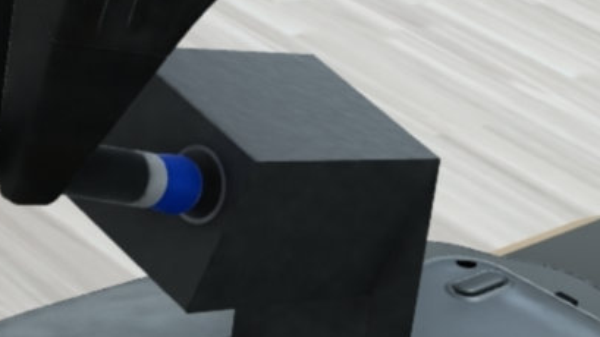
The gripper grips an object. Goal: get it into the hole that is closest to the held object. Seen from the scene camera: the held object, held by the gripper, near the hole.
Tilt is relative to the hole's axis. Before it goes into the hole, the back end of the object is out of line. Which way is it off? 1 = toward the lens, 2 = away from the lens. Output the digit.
1
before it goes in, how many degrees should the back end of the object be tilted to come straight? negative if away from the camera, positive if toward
-5.9°
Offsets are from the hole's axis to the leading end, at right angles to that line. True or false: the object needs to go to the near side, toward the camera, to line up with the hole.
False
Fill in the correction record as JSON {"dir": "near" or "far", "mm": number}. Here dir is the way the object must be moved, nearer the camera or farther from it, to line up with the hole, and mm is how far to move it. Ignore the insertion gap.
{"dir": "far", "mm": 0.8}
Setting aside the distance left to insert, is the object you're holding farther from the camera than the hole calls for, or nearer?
Nearer
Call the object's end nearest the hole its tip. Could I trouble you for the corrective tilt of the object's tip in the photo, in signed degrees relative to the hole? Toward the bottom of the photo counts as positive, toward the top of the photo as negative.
-6.8°
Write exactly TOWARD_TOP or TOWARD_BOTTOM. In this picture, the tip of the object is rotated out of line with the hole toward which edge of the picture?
TOWARD_BOTTOM
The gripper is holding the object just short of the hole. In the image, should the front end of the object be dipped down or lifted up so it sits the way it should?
up
